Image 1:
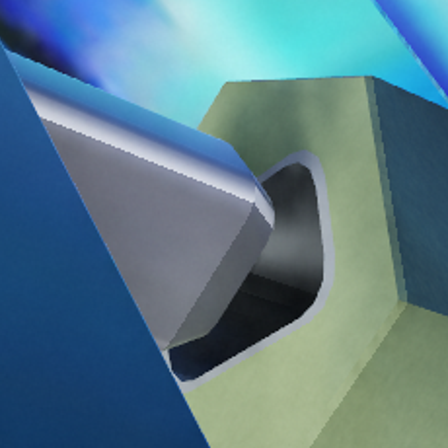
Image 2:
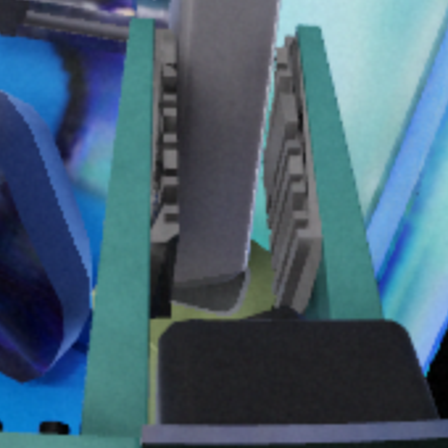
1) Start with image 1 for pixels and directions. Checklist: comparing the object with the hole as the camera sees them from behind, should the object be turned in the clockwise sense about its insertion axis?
Yes
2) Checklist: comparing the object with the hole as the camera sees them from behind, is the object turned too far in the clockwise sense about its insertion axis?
No
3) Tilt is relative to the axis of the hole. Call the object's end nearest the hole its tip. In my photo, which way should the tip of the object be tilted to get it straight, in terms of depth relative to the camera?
Away from the camera
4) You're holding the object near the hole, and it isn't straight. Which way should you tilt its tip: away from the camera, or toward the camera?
away
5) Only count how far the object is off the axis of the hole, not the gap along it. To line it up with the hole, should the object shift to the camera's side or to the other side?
the other side
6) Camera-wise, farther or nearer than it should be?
Nearer
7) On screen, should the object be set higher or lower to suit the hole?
lower
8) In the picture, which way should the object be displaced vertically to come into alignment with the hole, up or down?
Down
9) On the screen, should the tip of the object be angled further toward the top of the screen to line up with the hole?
Yes
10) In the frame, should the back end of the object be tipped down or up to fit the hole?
down
